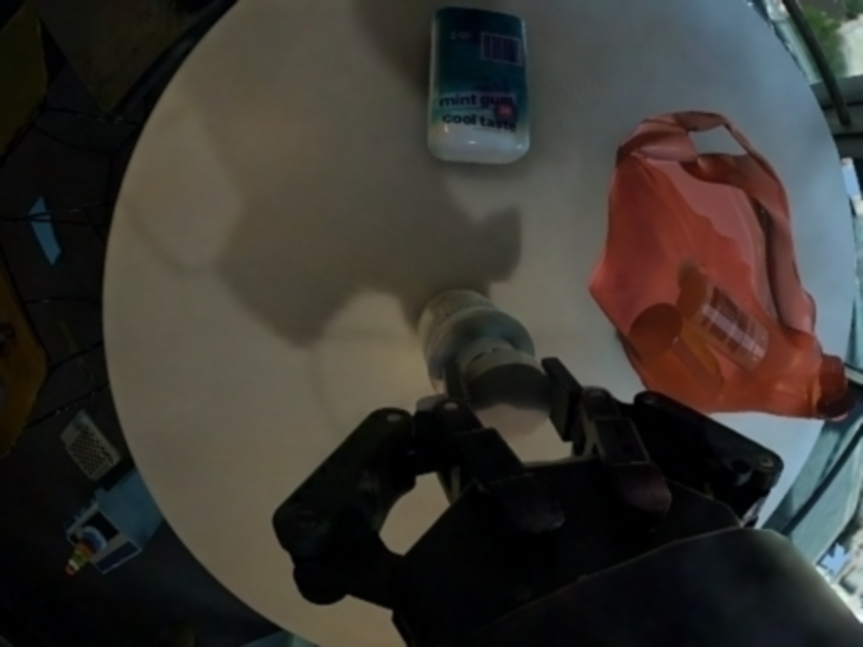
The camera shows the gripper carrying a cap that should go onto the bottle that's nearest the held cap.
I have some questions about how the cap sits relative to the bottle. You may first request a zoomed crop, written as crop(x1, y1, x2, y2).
crop(410, 300, 580, 470)
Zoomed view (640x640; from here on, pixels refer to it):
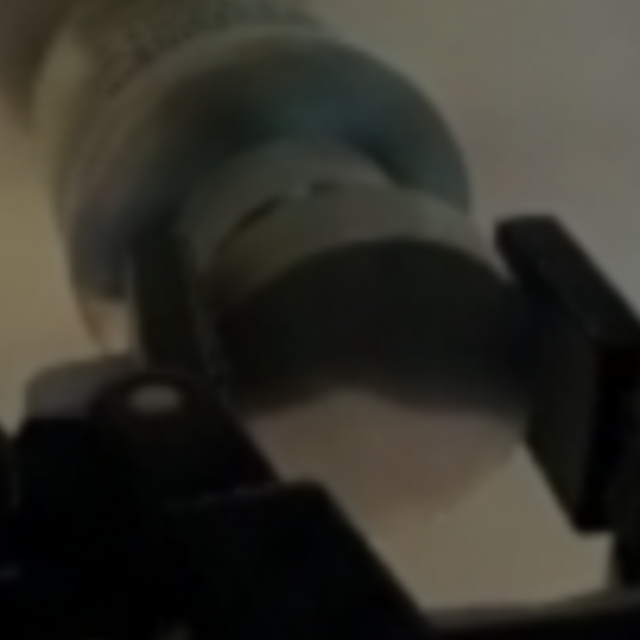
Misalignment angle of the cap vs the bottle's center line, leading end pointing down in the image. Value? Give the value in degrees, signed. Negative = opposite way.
-6.8
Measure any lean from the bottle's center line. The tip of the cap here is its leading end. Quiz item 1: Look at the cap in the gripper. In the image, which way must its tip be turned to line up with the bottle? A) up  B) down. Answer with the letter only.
B
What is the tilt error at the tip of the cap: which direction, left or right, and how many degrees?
Right, 5.0°
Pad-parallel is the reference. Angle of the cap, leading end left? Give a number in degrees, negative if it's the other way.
0.1
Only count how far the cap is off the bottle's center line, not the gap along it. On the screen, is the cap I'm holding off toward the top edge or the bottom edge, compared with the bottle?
bottom
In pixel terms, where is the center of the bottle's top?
(324, 305)
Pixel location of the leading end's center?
(349, 339)
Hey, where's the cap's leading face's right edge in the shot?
(511, 334)
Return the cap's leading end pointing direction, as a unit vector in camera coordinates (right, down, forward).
[-0.03, -0.35, 0.94]
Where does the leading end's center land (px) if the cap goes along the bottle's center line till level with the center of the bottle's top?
(332, 316)
